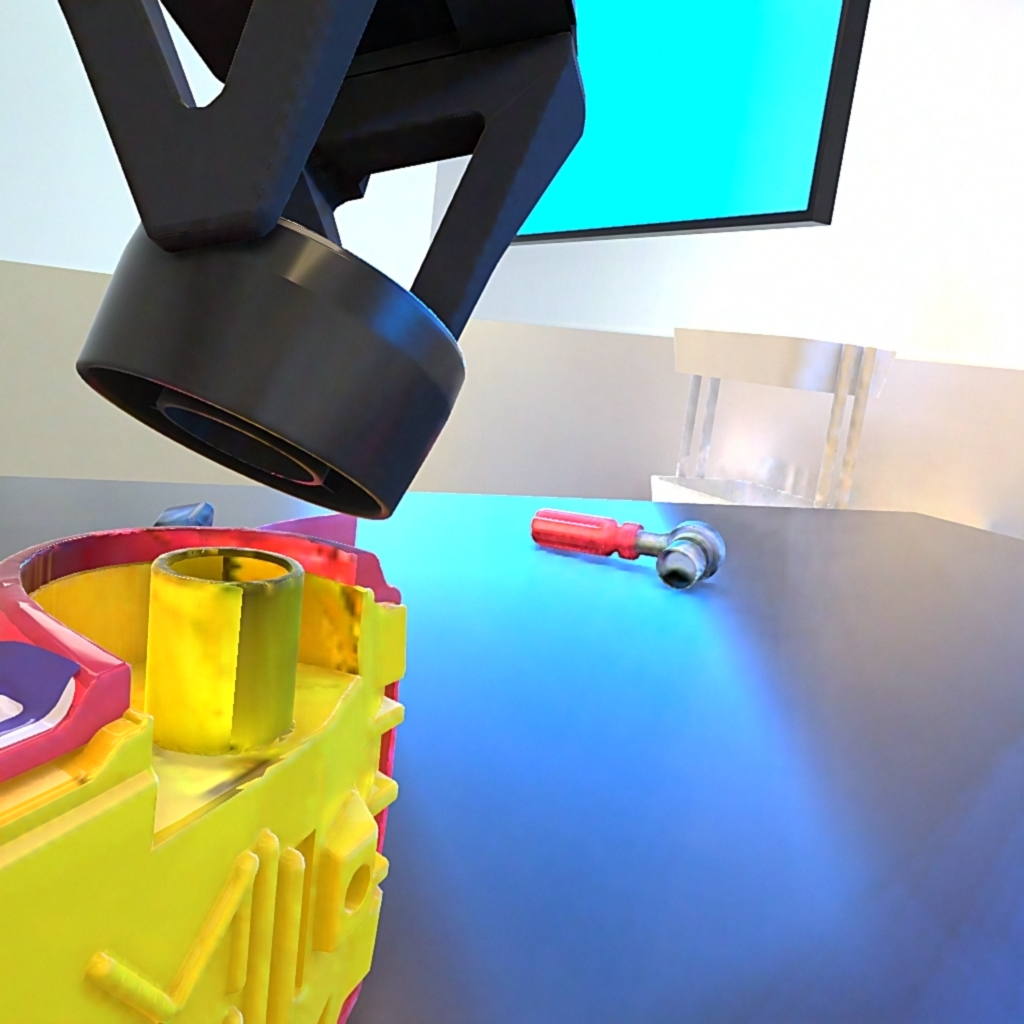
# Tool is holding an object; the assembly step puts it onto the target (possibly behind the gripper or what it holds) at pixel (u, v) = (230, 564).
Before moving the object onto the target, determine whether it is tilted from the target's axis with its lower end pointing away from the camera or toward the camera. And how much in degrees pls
Toward, 18°
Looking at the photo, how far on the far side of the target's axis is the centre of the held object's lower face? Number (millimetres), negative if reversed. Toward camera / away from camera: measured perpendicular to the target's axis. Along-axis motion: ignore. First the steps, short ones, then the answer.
Lower end at [238, 449], target at [230, 564]
Gap along the axis ≈ 16.0 mm
Pushed straight on, it lands at [231, 565]
Its miss has a component of 1.5 px toward the camera
Scale that way ≈ 1.94 px/mm
Offset = 1.5 / 1.94 = 0.8 mm
Answer: -0.8
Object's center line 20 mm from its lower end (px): [303, 321]
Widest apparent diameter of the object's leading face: 353 px
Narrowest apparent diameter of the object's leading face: 54 px
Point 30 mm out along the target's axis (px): [244, 343]
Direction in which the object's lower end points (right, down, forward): [-0.38, 0.90, -0.22]
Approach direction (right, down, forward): [-0.12, 0.98, 0.18]
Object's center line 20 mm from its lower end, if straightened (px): [248, 296]
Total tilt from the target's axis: 28°
